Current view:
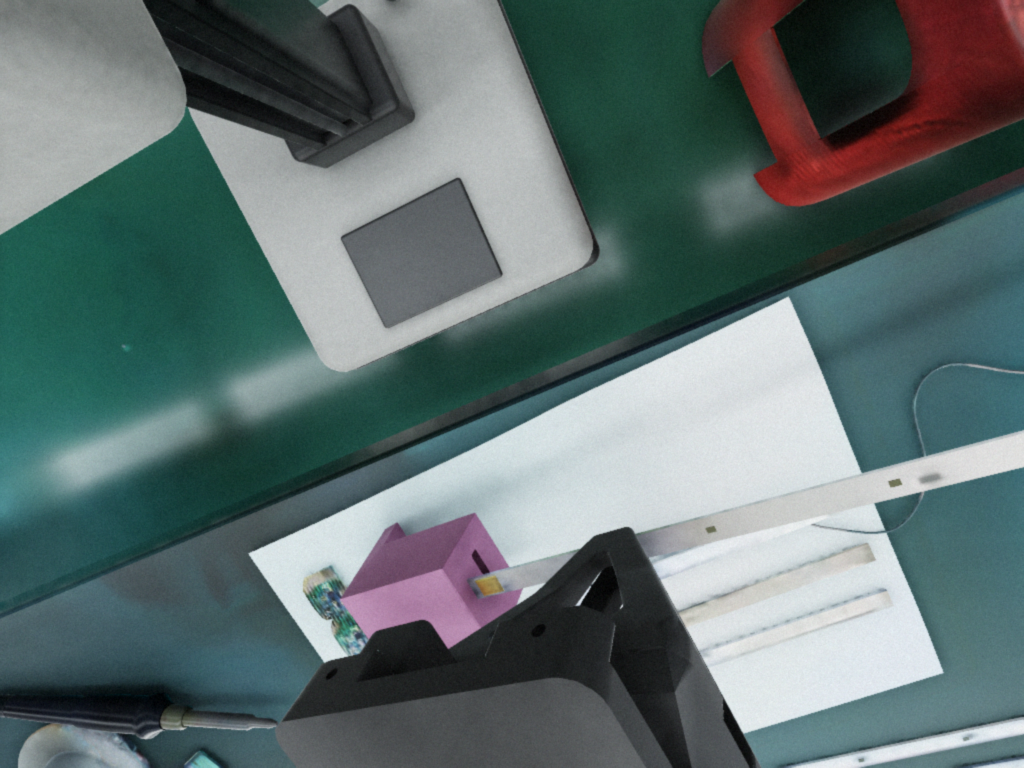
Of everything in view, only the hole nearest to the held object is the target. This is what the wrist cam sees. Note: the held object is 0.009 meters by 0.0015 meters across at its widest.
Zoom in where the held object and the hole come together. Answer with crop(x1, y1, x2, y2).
crop(430, 490, 590, 650)
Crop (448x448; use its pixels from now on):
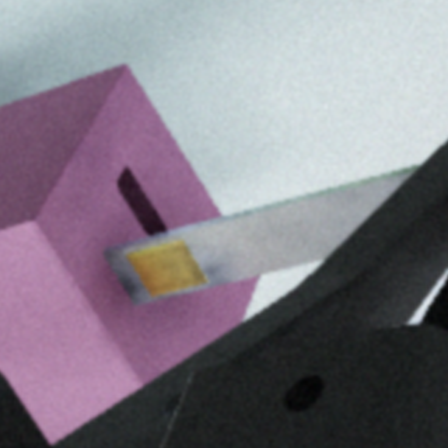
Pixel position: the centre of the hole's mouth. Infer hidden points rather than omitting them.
[141, 207]
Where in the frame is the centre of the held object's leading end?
[120, 276]
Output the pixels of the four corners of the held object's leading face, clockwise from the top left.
[106, 247], [138, 299], [134, 305], [102, 253]
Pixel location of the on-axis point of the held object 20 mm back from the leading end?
[240, 246]
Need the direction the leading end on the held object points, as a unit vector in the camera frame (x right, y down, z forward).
[-0.82, 0.37, 0.44]
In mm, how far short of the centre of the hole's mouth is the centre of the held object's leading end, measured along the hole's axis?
0.5 mm
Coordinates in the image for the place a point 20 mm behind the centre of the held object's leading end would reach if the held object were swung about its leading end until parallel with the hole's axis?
[240, 244]
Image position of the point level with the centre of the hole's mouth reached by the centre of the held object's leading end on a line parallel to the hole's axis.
[117, 277]
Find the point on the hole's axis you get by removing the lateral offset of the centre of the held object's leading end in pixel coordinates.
[144, 206]
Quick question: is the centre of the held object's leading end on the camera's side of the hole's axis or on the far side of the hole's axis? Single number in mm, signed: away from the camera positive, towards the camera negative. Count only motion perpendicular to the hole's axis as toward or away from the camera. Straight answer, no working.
-9.4
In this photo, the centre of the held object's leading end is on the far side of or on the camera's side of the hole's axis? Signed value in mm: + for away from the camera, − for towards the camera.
-9.4
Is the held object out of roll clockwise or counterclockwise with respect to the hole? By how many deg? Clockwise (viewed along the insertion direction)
1° clockwise
